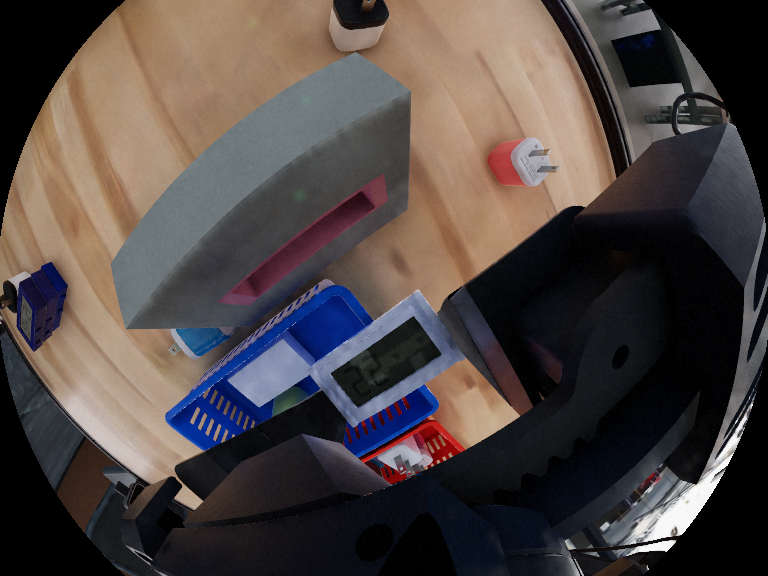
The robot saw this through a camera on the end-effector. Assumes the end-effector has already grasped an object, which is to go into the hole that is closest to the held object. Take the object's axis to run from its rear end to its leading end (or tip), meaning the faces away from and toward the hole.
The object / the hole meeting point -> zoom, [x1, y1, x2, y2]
[110, 120, 470, 480]
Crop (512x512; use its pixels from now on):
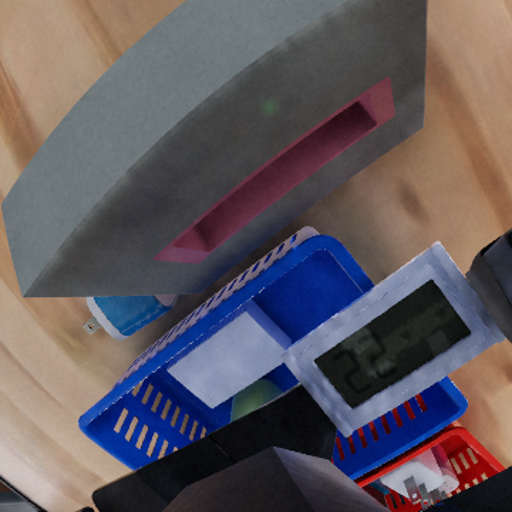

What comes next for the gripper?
Swing the object's rear end 5° toward the viewer, pivoting on its leading end. Twist it 7° clockwise, as seen from its rear end. Move the object 19.2 mm toward the viewer. Then slide it straight in.
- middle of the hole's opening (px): (276, 179)
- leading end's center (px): (358, 299)
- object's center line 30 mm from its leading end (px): (417, 376)
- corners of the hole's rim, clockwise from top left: (171, 246), (369, 93), (377, 124), (209, 251)
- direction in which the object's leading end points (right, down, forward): [-0.59, -0.81, 0.03]
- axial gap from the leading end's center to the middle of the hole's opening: 37.2 mm
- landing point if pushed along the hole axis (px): (290, 200)
